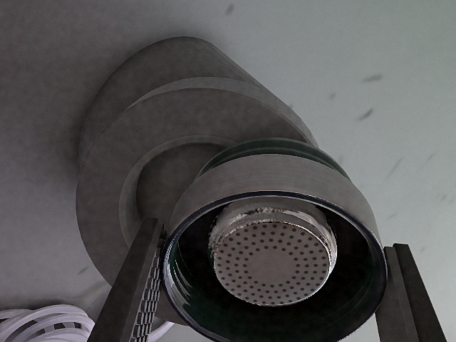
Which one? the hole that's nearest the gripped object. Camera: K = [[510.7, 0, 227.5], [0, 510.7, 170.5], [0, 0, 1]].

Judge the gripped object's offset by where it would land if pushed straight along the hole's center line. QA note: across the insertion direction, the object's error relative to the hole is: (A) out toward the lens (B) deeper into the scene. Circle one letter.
A
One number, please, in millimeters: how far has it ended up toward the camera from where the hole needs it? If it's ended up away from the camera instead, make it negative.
+12.3 mm
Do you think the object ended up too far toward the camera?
Yes
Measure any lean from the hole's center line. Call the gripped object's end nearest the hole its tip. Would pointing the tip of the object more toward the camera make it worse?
Yes
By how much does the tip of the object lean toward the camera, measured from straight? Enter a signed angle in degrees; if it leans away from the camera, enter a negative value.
14.4°
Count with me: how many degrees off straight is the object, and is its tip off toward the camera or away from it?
14.4 degrees, toward the camera.
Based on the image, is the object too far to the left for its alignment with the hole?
No
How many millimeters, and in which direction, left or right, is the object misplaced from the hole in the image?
24.8 mm, right
